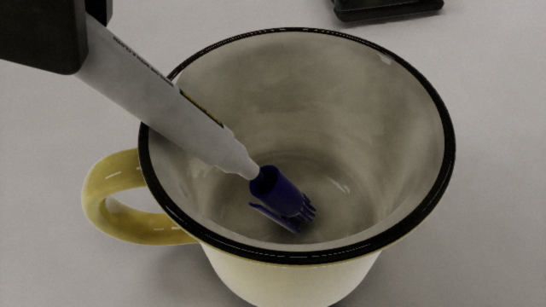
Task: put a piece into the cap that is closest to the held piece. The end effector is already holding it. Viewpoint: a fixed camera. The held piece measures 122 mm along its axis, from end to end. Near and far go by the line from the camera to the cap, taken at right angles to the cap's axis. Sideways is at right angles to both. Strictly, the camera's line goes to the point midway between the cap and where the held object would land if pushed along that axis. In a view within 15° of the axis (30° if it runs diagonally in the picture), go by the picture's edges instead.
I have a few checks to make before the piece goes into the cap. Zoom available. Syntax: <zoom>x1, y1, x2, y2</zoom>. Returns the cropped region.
<zoom>210, 120, 310, 220</zoom>
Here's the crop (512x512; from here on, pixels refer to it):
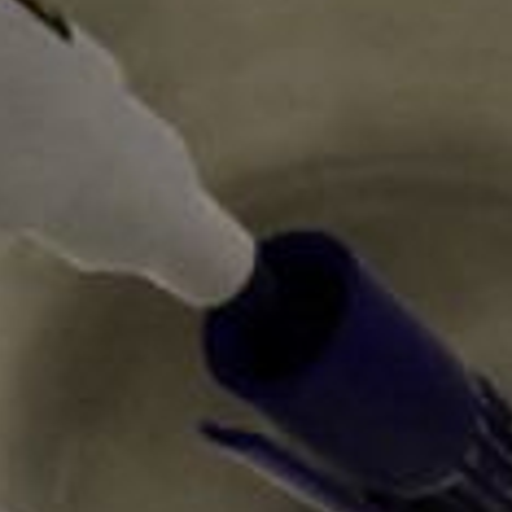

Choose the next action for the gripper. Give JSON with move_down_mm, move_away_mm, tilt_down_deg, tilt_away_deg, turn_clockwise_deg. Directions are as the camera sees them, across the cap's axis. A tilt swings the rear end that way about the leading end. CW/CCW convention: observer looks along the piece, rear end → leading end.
{"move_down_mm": 0.0, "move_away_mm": 0.0, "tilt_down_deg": -2, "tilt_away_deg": -1, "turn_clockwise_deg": 0}
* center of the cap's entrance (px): x=277, y=310
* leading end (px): x=272, y=306
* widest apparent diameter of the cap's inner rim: 158 px
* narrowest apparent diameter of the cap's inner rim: 114 px
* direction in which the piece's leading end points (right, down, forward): [0.55, 0.48, 0.69]
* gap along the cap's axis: 0.8 mm
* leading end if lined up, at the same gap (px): x=272, y=305
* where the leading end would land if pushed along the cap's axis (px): x=277, y=310
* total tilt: 2°
